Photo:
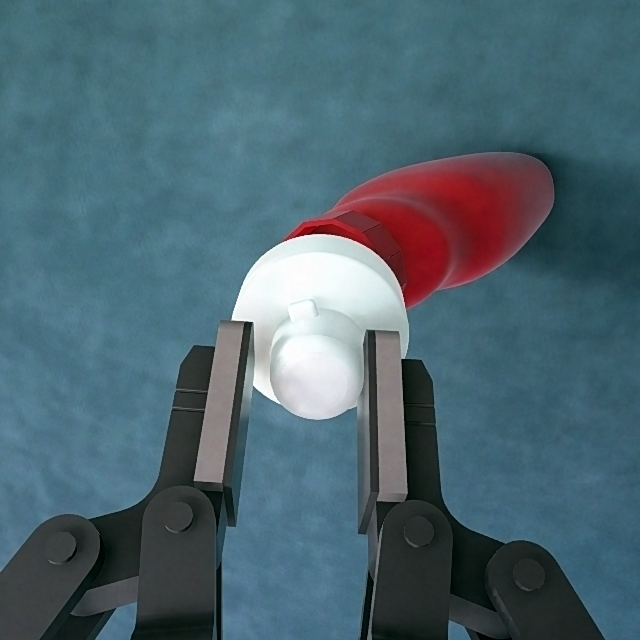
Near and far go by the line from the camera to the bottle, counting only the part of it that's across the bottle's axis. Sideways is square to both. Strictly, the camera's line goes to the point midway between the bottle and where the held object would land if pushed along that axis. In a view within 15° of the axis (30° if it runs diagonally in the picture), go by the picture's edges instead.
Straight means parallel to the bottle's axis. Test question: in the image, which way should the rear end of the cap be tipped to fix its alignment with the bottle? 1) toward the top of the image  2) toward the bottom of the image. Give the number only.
1
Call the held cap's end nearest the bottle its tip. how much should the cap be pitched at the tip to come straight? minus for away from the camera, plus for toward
+18°
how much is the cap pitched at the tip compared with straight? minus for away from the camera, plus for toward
-18°
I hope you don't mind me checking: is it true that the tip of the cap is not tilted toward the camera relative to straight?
Yes
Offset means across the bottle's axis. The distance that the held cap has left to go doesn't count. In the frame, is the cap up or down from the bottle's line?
It's down from the line in the frame.
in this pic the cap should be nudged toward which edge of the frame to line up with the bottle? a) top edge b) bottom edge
a
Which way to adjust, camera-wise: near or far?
Far.
